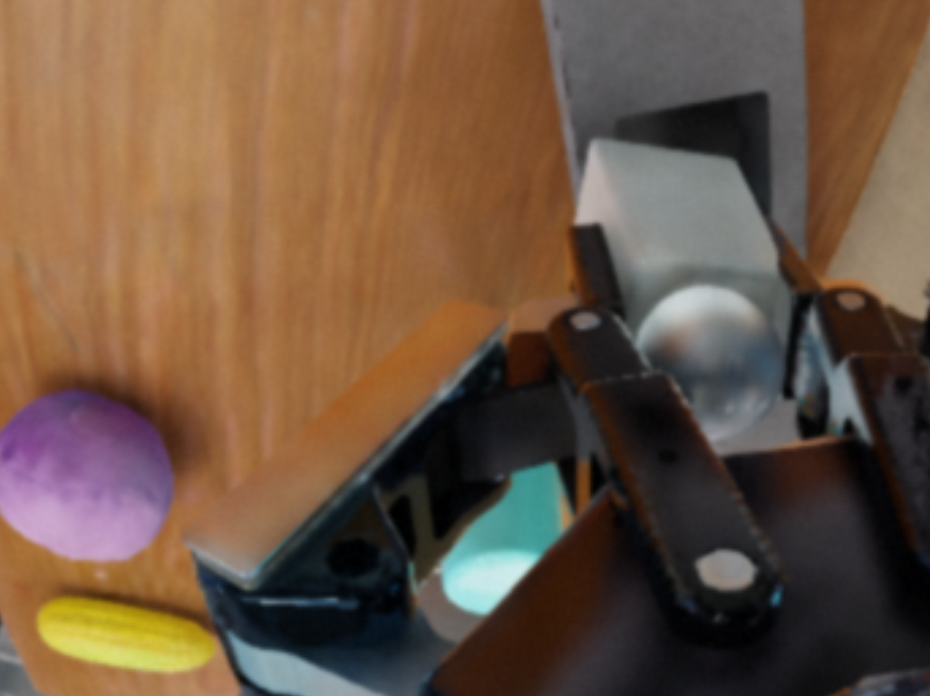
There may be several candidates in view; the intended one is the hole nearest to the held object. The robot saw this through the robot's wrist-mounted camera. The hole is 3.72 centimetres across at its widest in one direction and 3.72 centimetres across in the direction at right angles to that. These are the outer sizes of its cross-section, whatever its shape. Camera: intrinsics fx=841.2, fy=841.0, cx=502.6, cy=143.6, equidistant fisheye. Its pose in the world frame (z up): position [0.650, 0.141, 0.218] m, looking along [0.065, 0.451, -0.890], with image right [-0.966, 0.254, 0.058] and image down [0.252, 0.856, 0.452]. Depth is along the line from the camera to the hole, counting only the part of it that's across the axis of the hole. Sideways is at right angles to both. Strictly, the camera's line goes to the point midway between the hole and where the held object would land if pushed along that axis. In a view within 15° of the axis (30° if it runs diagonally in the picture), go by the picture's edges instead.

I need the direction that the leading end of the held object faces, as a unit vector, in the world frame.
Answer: [-0.02, 0.18, -0.98]
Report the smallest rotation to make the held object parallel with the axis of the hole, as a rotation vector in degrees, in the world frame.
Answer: [-10, -1, 0]
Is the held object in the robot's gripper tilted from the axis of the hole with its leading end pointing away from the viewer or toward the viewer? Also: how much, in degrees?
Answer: away, 10 deg
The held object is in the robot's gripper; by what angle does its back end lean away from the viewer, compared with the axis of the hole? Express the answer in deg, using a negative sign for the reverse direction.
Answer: -10
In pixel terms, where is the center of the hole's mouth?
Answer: (698, 173)
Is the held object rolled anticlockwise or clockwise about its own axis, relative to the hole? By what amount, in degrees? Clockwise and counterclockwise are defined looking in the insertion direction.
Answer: clockwise, 19 deg
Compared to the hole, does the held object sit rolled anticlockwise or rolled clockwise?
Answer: clockwise
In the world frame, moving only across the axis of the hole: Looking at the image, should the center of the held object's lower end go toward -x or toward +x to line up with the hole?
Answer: -x
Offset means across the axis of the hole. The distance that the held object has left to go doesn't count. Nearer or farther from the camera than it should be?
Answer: farther
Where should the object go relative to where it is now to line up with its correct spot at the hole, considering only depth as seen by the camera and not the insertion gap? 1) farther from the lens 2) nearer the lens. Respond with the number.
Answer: 2
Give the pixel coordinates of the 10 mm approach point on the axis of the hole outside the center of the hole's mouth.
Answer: (709, 194)
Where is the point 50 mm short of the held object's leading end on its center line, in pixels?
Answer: (690, 318)
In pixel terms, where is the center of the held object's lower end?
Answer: (649, 216)
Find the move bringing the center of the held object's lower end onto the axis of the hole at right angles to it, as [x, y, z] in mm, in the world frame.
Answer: [-14.1, -5.3, 0.0]
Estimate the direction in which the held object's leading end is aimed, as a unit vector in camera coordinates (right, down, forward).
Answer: [0.01, -0.29, 0.96]
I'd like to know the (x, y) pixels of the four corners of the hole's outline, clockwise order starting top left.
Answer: (613, 118), (768, 89), (771, 221), (630, 251)
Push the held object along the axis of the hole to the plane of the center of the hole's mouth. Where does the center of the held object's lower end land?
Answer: (645, 206)
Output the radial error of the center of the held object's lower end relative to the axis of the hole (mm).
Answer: 15 mm
